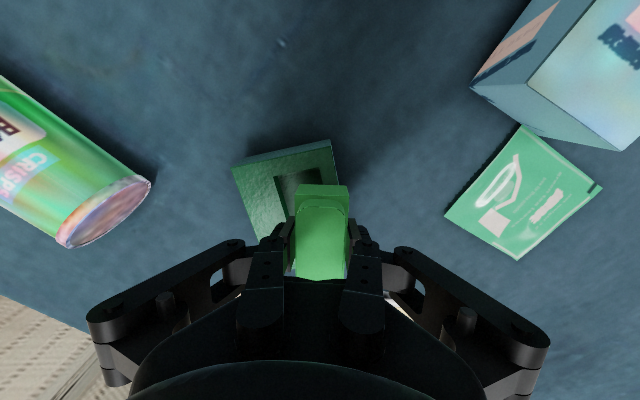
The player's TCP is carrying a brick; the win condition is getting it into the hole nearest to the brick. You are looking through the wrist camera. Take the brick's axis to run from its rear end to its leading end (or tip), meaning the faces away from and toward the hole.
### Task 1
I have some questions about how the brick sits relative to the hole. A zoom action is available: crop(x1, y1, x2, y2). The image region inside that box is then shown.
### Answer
crop(220, 130, 390, 300)
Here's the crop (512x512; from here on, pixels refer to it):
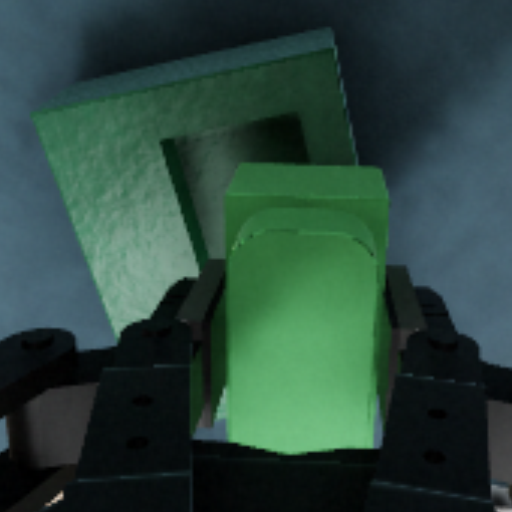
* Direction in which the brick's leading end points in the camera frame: [0.04, -0.33, 0.94]
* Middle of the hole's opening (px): [260, 247]
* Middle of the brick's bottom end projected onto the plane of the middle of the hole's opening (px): [307, 257]
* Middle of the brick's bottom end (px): [306, 294]
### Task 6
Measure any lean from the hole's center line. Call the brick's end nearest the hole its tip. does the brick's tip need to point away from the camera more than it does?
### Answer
no
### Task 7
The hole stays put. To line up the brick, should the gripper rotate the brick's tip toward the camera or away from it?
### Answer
Rotate the tip 4° toward the camera.
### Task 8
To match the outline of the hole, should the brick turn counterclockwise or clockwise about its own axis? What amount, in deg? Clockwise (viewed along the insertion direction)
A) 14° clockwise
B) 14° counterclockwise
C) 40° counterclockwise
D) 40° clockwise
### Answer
B
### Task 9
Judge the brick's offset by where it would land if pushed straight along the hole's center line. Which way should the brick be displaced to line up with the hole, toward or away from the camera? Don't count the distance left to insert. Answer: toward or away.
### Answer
toward
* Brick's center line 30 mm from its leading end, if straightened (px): [303, 370]
